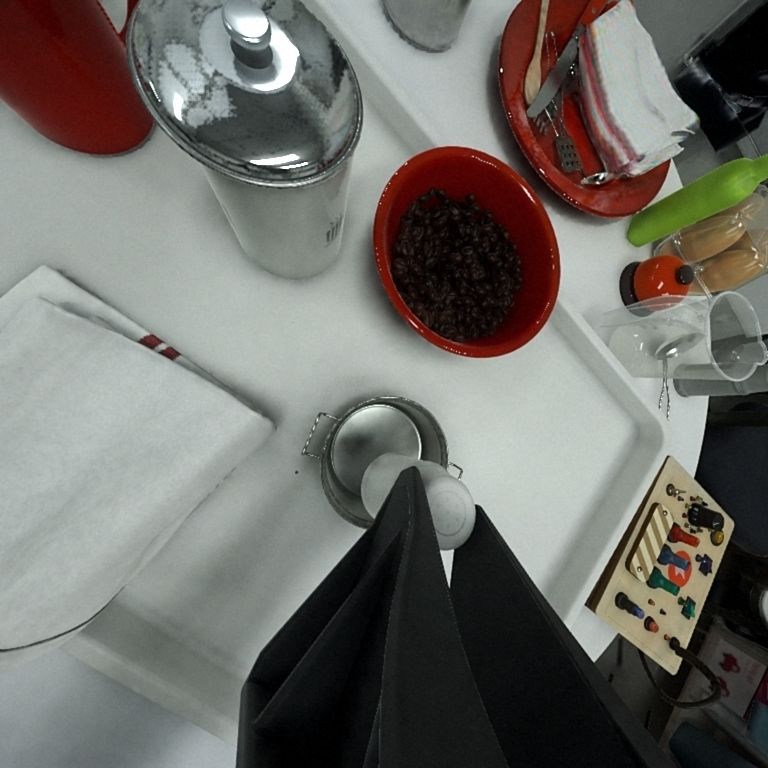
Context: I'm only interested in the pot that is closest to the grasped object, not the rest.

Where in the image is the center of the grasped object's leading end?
[393, 487]
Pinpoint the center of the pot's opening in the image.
[389, 462]
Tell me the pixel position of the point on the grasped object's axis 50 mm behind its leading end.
[427, 502]
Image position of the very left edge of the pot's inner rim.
[322, 467]
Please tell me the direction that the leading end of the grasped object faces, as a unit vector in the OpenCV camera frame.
[-0.28, 0.24, 0.93]
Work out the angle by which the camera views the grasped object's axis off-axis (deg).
20°
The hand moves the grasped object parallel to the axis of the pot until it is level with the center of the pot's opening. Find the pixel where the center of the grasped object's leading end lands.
[387, 478]
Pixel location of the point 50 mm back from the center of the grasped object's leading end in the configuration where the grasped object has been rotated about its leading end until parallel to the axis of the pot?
[424, 527]
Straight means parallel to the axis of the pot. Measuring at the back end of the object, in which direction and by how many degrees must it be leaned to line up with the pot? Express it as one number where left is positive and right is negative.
+2°
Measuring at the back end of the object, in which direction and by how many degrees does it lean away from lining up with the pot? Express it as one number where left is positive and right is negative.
-2°
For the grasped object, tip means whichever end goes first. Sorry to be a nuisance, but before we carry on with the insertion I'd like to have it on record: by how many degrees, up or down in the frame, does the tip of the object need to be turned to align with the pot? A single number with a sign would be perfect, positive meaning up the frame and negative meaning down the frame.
+12°
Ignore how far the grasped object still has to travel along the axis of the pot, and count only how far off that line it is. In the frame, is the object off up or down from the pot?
down
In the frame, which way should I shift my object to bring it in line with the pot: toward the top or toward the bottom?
top
